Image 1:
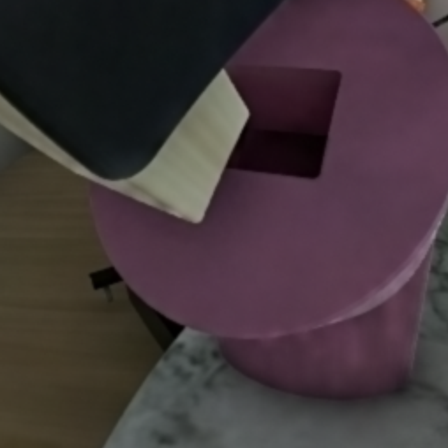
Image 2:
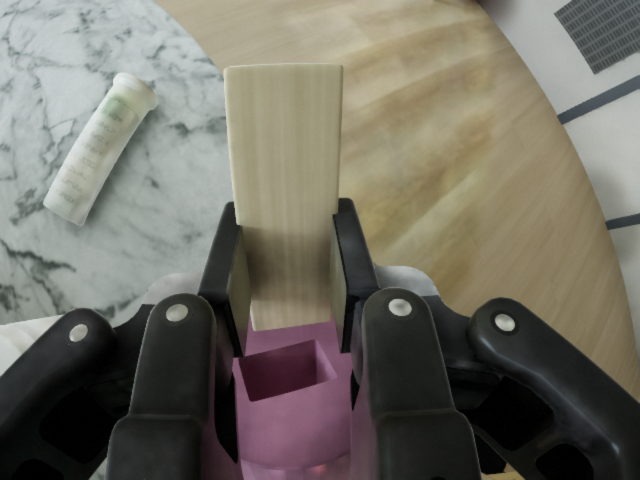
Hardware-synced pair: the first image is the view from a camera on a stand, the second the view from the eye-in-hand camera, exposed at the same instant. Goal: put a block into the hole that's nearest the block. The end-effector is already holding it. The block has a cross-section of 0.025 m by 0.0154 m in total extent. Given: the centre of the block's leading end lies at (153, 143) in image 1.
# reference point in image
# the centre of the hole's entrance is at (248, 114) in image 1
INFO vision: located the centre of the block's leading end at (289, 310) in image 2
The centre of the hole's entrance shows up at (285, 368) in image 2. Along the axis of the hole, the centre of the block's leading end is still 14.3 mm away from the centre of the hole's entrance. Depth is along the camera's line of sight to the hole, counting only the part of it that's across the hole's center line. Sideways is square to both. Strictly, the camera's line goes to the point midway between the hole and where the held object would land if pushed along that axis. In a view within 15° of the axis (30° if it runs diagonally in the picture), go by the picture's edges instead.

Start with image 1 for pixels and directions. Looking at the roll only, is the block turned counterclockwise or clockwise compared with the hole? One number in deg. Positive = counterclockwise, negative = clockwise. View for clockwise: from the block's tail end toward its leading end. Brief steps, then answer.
Across its leading end, its midline runs from (128, 196) to (179, 94)
Matched to the hole, that would run from (135, 198) to (172, 93)
So it's rolled about 9° clockwise
Final answer: -9
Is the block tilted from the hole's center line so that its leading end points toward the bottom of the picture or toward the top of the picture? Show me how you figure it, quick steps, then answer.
Leading end at (153, 143)
10 mm back along its center line: (112, 106)
If it were straight, that would be at (109, 111)
The difference has a component of 5.7 px toward the top of the picture
At about 8.74 px/mm, that's 5.7 / 8.74 = 0.7 mm
Its tail end leans asin(0.7 / 10) = 4° that way, so its leading end points toward the bottom of the picture
Final answer: Down
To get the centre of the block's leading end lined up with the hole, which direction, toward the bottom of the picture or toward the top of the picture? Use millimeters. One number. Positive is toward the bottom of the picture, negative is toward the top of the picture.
-12.9
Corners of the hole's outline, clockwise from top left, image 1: (195, 64), (343, 70), (318, 179), (162, 160)
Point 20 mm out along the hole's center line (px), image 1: (196, 45)
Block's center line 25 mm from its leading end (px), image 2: (286, 246)
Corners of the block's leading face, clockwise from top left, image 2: (250, 299), (321, 290), (332, 321), (253, 332)
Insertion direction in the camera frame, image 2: [-0.01, 0.88, 0.47]
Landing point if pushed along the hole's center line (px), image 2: (291, 340)
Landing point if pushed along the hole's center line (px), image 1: (200, 176)
